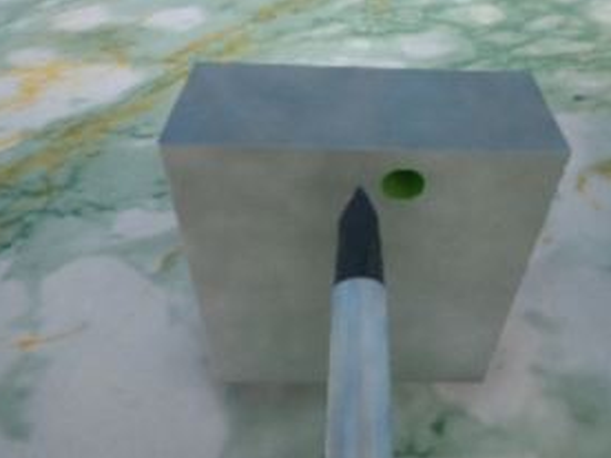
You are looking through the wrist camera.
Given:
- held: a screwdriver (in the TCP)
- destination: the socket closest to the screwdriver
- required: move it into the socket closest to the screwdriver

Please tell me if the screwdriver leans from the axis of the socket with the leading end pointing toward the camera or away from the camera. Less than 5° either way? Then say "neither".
neither
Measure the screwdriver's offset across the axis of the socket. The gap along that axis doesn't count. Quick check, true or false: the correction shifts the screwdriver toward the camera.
False
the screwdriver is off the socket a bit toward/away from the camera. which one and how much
toward, 6.4 mm
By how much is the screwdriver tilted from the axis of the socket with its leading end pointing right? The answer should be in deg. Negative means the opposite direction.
0.5
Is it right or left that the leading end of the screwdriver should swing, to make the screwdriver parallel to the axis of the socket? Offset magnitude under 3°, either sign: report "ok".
ok
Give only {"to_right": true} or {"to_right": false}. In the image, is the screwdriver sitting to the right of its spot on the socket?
{"to_right": false}
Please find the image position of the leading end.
[359, 188]
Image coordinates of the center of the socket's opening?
[403, 185]
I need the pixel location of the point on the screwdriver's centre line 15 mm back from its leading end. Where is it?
[359, 292]
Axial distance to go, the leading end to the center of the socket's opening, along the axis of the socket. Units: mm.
6.1 mm
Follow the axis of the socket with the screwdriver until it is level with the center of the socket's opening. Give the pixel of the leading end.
[359, 156]
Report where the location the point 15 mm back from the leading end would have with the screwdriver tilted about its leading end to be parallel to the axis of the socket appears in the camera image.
[360, 290]
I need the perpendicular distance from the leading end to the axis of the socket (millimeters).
9.0
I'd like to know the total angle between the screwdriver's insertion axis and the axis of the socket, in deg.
1.3
